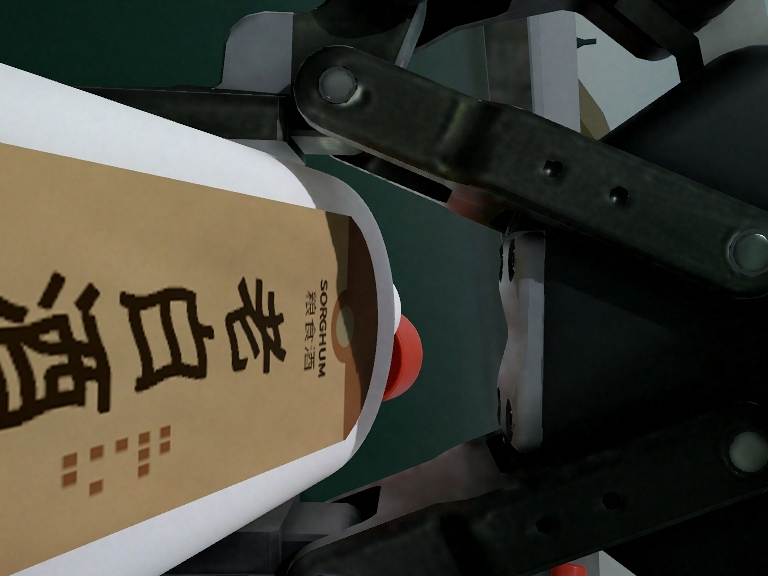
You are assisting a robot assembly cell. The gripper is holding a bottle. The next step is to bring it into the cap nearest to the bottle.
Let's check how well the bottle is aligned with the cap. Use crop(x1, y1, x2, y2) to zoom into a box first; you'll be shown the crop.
crop(180, 90, 550, 460)
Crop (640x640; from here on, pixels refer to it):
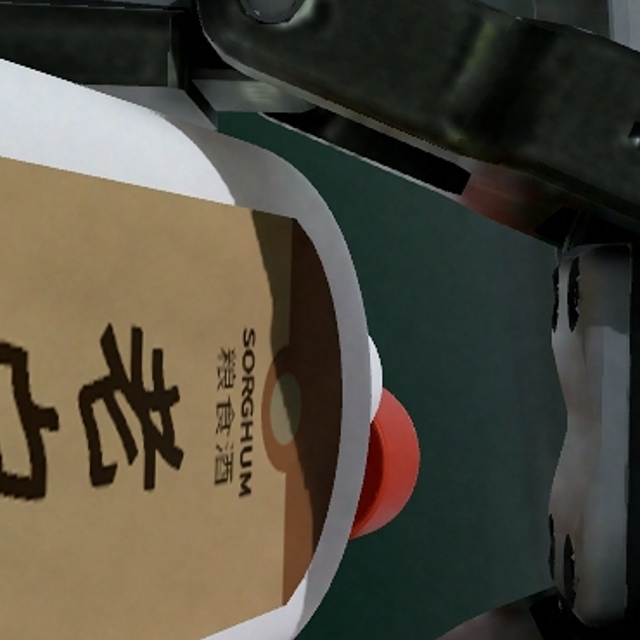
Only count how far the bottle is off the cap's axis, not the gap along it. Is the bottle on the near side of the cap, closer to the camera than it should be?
Yes
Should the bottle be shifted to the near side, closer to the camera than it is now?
No
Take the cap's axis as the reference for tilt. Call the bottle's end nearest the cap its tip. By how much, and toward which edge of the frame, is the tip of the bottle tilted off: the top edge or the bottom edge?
2° toward the top edge
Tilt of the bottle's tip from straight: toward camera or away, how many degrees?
Away, 2°
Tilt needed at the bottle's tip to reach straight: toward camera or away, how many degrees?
Toward, 2°
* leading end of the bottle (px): (312,379)
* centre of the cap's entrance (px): (305,461)
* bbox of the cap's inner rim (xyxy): [233, 381, 380, 542]
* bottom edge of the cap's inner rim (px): (312,542)
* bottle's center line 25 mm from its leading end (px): (244,385)
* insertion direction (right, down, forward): [0.38, 0.02, 0.93]
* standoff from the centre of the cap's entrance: 10.4 mm
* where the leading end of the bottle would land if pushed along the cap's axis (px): (338,379)
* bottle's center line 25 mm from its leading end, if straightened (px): (238,380)
